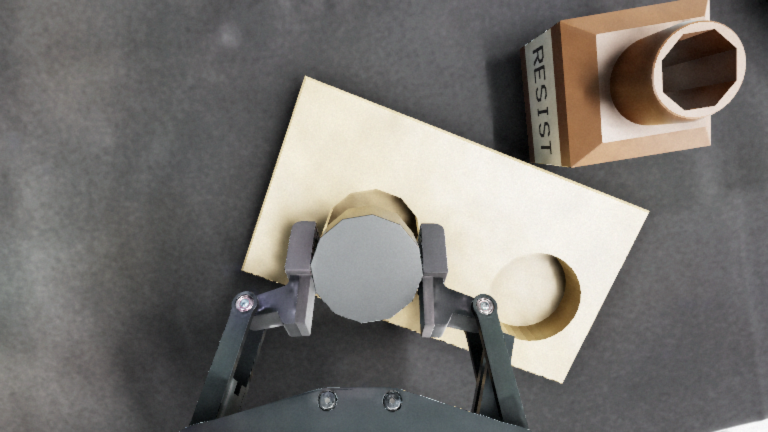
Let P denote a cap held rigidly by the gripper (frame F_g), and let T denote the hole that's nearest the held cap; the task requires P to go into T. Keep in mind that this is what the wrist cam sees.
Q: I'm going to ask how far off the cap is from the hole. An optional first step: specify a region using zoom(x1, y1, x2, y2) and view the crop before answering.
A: zoom(280, 190, 480, 390)
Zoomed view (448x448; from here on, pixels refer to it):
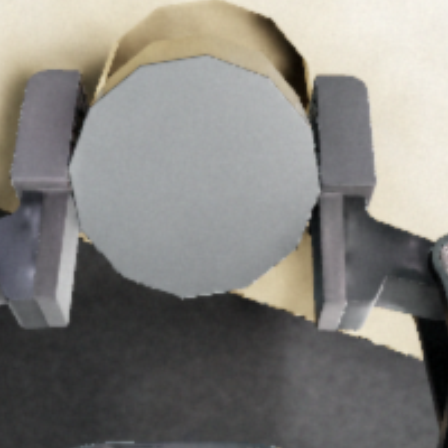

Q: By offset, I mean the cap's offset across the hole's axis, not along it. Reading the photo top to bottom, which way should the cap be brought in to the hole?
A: Toward the top

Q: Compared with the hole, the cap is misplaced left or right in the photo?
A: Left

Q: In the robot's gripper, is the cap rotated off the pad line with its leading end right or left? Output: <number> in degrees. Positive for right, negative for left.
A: 0
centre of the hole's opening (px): (205, 107)
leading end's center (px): (198, 139)
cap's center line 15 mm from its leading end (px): (196, 165)
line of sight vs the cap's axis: 15°

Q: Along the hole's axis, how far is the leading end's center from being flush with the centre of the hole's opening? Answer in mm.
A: Can't tell exactly when looking along the axis: roughly 0 to 12 mm. A side view would settle it.
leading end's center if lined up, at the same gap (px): (203, 122)
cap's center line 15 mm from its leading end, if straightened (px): (195, 167)
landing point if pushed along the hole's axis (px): (200, 124)
